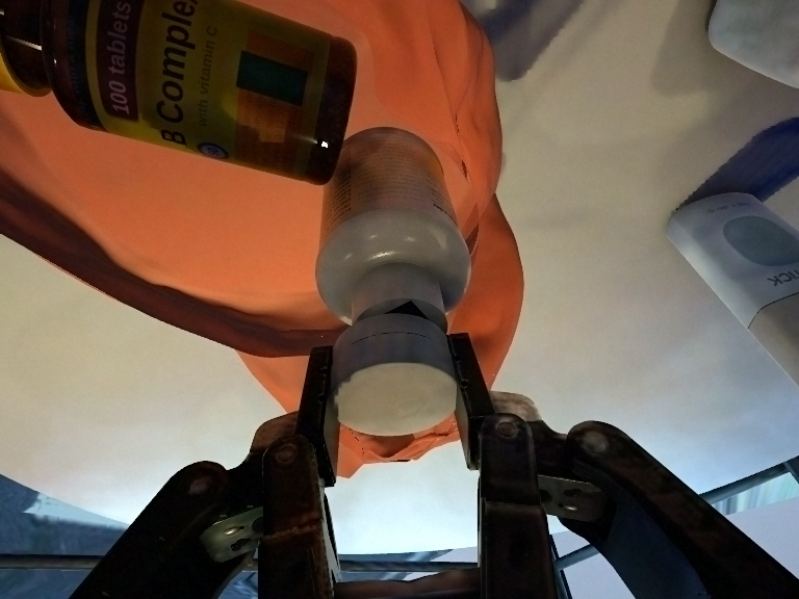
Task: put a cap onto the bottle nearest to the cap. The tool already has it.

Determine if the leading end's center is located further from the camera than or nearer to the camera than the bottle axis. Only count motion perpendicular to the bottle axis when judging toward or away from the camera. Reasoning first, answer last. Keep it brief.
Leading end at [391, 354], bottle at [400, 332]
Gap along the axis ≈ 2.7 mm
Pushed straight on, it lands at [391, 347]
Its miss has a component of 14.1 px further from the camera
Scale that way ≈ 1.9 px/mm
Offset = 14.1 / 1.9 = 7.4 mm
Answer: Further
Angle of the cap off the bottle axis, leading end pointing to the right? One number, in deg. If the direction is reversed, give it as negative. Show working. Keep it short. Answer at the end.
Leading end at [391, 354]
10 mm back along its center line: [393, 378]
If it were straight, that would be at [394, 379]
The difference has a component of 0.5 px to the left
At about 3.18 px/mm, that's 0.5 / 3.18 = 0.2 mm
Its tail end leans asin(0.2 / 10) = 1° that way, so its leading end points to the right
Answer: 1
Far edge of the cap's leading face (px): [395, 387]
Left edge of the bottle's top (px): [351, 337]
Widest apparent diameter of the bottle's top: 96 px
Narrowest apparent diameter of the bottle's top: 61 px
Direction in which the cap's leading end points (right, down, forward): [-0.07, -0.69, 0.72]
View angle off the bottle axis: 50°
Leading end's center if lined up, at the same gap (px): [401, 338]
